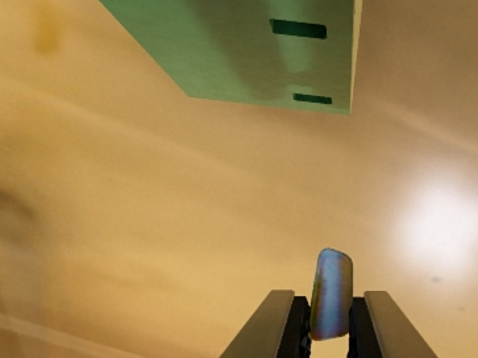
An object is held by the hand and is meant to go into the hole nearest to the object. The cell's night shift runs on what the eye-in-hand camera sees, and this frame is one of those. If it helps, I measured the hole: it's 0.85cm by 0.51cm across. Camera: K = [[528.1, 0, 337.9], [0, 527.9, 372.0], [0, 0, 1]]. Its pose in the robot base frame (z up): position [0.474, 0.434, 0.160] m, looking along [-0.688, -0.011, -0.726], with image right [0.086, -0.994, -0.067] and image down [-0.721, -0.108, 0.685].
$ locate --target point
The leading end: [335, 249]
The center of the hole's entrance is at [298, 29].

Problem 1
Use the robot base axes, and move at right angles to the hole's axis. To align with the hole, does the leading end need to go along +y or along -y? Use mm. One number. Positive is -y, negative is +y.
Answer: -9.0

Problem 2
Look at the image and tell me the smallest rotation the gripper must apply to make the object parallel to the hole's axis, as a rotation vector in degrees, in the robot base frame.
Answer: [0, -7, 0]

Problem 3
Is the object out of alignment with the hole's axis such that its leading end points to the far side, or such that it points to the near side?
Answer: Far side

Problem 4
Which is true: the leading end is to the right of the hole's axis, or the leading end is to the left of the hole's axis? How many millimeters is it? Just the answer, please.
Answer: Right, 9.0 mm

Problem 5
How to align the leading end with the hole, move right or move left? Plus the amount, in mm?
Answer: Left, 9.0 mm

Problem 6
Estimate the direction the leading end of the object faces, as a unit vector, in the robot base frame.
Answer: [0.78, 0.00, -0.63]

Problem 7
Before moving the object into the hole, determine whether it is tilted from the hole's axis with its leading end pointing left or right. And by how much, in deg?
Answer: 0 degrees

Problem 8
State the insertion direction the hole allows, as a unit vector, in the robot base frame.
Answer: [0.85, 0.00, -0.53]

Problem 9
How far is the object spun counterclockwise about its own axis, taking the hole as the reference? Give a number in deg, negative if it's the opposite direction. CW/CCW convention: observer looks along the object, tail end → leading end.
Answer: -8

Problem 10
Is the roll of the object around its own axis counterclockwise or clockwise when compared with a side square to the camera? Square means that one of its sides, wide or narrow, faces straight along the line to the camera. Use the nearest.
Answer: Clockwise

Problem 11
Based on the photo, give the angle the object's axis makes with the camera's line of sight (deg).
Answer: 82 degrees

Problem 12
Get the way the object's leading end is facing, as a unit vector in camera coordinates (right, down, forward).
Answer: [0.11, -0.99, -0.08]

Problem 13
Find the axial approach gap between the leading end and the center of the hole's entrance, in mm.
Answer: 31.4 mm

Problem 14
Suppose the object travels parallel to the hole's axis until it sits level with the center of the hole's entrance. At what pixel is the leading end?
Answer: [358, 37]

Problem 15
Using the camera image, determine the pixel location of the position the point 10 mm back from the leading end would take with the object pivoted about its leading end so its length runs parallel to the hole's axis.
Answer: [329, 310]
